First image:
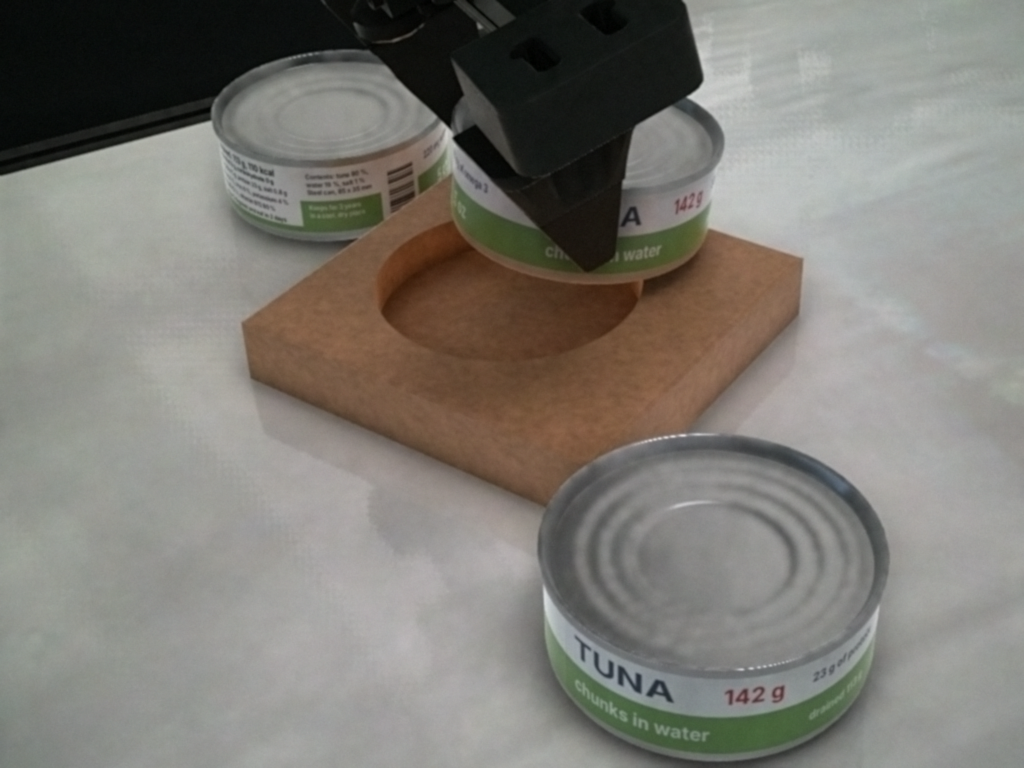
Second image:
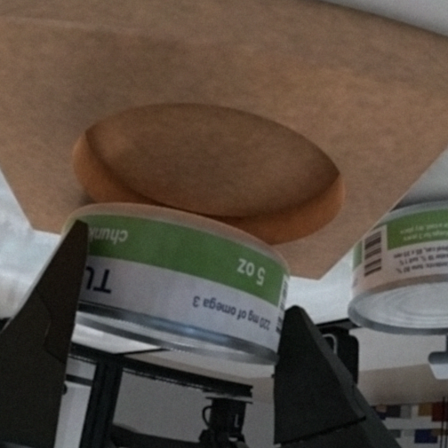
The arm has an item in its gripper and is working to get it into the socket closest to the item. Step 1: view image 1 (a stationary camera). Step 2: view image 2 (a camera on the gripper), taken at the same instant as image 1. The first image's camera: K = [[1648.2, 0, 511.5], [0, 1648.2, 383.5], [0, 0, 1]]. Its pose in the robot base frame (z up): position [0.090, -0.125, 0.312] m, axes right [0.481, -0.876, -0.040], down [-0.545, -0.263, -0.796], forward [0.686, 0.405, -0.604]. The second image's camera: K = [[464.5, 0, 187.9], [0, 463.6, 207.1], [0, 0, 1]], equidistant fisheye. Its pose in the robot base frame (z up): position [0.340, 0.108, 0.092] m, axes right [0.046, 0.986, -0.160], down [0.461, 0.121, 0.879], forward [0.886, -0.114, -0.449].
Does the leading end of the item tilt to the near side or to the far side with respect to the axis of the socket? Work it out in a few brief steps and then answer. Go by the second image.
If it were straight, the item would be seen about 68° from end-on
It's seen about 75° from end-on
Its tail end leans 75 - 68 = 7° to the far side, so its leading end points to the near side
=> near side
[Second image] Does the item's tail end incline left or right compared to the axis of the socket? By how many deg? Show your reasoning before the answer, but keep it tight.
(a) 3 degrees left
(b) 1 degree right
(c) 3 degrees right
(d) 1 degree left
Leading end at (178, 246)
30 mm back along its center line: (158, 326)
If it were straight, that would be at (163, 326)
The difference has a component of 4.9 px left
At about 2.89 px/mm, that's 4.9 / 2.89 = 1.7 mm
Its tail end leans asin(1.7 / 30) = 3° that way, so its leading end points right
=> a
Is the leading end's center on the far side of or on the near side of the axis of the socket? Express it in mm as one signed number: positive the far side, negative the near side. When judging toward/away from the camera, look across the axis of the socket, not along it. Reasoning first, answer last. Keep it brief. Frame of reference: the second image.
The second image: leading end at (178, 246), socket at (205, 192)
The first image: leading end at (578, 223), socket at (508, 281)
Let g be the gap along the axis, d the offset away from the second image's camera, and s the offset to the right in the second image
s ≈ -5.9 mm
In the second image it looks 21.0 mm out along the axis: 0.88 g + 0.48 d + 0.01 s = 21.0
In the first image it looks 23.6 mm across the axis (right is positive): 0.6 d - 0.8 s = 23.6
Solving: g = 6.8 mm, d = 31.5 mm
=> 31.5
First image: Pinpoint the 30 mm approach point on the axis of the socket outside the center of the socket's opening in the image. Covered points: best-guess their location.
(504, 199)
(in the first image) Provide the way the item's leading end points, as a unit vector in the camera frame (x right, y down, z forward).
[-0.07, 0.83, 0.56]
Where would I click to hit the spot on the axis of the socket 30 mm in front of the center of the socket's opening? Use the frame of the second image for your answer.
(190, 284)
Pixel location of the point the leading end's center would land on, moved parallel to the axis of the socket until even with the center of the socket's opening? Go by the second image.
(181, 229)
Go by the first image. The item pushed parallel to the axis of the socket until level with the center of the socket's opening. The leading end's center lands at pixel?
(578, 241)
